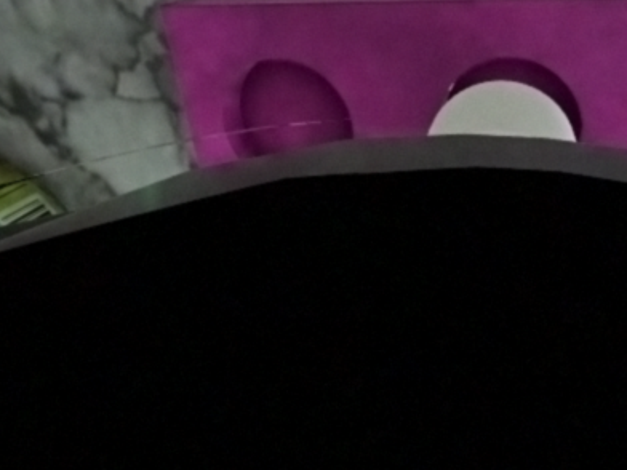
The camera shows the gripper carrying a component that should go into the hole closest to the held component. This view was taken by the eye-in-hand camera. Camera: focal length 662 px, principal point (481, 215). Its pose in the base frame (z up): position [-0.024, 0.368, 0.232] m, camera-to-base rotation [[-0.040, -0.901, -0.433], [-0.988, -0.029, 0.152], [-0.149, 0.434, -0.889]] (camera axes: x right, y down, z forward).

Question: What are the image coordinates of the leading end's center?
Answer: (500, 154)
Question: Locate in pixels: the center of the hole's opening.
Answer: (509, 129)
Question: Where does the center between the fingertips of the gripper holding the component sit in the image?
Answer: (497, 219)
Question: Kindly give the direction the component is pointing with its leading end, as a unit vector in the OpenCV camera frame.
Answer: [0.05, -0.44, 0.90]
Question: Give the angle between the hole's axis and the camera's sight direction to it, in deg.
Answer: 19°
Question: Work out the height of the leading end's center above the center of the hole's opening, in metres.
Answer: 0.017 m
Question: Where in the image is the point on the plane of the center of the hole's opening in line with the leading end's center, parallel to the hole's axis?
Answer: (507, 135)
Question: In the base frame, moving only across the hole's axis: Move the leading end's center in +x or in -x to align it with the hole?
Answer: +x
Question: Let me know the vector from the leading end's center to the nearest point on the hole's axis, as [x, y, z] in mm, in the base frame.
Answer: [1.8, -0.6, 0.0]
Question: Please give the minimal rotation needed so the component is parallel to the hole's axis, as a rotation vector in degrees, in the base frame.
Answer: [-6, 0, 0]
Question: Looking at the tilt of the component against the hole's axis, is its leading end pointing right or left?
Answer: Left
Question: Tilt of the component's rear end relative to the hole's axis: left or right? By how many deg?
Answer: Right, 6°
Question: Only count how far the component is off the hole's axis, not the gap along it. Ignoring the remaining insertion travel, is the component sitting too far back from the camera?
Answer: Yes.
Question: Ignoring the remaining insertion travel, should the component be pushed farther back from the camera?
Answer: No.
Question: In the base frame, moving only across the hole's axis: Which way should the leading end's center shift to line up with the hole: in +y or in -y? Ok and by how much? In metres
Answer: -y, 0.001 m
